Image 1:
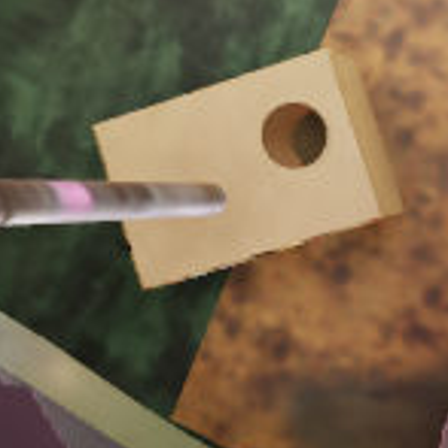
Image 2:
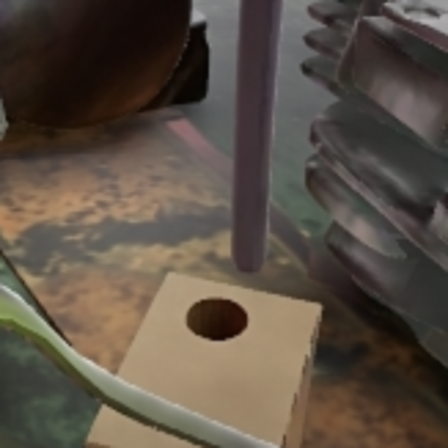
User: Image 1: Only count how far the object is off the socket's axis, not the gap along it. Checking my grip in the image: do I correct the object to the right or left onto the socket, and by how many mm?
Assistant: Right, 9.0 mm
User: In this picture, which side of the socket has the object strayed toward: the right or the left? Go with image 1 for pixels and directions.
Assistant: It has strayed toward the left.
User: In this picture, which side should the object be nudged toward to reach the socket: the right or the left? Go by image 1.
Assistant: It should be nudged toward the right.
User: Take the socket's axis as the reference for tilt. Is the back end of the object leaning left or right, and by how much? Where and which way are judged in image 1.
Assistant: Left, 6°
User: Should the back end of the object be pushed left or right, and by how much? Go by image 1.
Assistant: Right, 6°
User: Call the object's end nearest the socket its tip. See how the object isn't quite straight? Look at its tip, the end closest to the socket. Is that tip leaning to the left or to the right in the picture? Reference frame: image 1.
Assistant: Right
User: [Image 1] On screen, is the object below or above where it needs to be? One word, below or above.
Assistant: below
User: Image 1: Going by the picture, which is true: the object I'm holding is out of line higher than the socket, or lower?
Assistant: lower
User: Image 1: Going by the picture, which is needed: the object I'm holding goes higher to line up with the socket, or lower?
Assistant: higher
